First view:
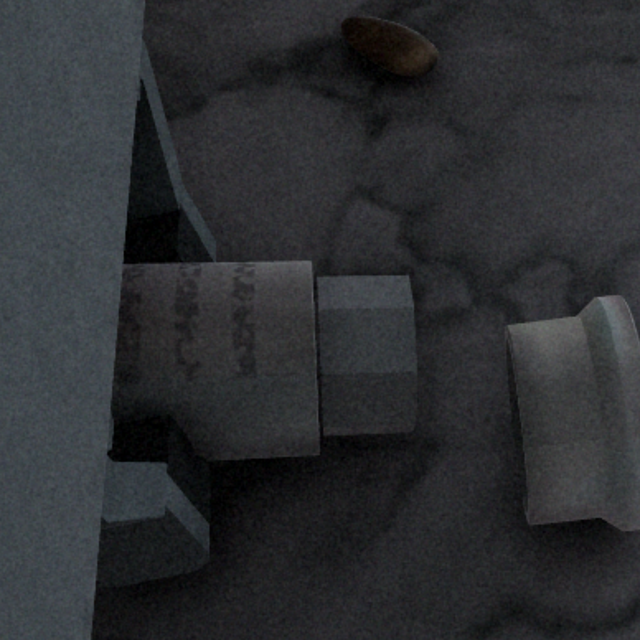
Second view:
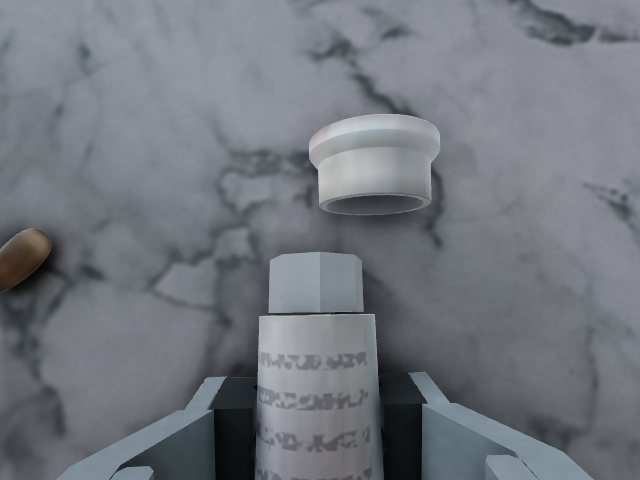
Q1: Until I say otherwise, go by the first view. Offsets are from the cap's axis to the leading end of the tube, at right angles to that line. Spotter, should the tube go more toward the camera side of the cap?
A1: Yes

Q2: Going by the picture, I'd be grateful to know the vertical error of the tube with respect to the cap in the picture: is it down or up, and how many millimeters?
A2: Up, 12.1 mm

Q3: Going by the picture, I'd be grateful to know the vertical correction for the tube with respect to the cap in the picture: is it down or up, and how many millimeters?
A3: Down, 12.1 mm

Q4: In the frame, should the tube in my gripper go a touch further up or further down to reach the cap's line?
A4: down

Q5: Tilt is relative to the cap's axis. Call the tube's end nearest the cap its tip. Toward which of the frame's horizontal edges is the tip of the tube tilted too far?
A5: Toward the bottom edge

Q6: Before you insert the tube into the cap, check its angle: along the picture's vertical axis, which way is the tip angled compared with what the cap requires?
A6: Down

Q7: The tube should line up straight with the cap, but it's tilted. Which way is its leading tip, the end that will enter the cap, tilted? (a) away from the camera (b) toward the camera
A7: a
